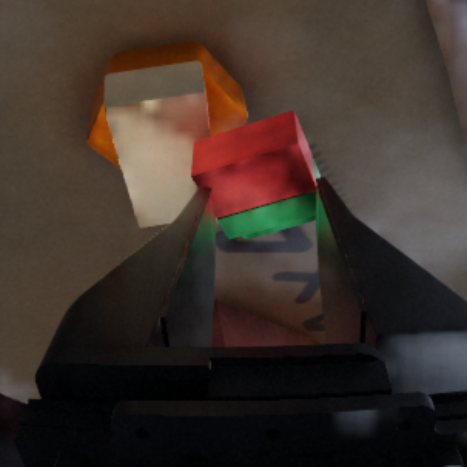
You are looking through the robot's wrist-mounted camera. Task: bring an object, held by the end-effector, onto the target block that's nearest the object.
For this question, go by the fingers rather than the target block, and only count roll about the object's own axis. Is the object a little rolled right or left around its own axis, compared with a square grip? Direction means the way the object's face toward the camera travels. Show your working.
Across its leading end, its midline runs from (211, 174) to (308, 144)
Square in the fingers, that would run from (207, 162) to (310, 157)
So it's rolled about 18° left
Final answer: Left

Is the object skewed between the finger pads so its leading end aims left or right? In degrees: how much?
Left, 2°

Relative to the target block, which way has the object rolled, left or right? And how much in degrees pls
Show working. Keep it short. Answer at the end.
Across its leading end, its midline runs from (211, 174) to (308, 144)
Matched to the target block, that would run from (207, 162) to (310, 157)
So it's rolled about 18° left
Final answer: Left, 18°

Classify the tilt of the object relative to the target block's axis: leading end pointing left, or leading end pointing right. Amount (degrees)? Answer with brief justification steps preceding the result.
Leading end at (259, 159)
10 mm back along its center line: (260, 181)
If it were straight, that would be at (265, 184)
The difference has a component of 4.6 px left
At about 3.41 px/mm, that's 4.6 / 3.41 = 1.3 mm
Its tail end leans asin(1.3 / 10) = 7° that way, so its leading end points right
Final answer: Right, 7°

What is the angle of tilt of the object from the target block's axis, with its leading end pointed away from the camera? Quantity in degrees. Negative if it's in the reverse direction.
10

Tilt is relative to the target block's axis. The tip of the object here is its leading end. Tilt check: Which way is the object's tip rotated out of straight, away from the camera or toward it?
The tip is rotated 10° away from the camera.

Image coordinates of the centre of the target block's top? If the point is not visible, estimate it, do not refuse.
(167, 168)

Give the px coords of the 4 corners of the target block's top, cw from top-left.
(102, 107), (206, 91), (220, 216), (138, 229)

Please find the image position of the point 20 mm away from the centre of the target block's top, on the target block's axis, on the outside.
(173, 220)

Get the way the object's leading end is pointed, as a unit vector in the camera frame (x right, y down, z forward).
[-0.12, -0.67, 0.74]

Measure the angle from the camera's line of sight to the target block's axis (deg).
48°

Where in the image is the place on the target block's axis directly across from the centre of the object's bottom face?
(169, 180)

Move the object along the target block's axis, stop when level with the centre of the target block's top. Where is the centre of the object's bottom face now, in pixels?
(256, 148)
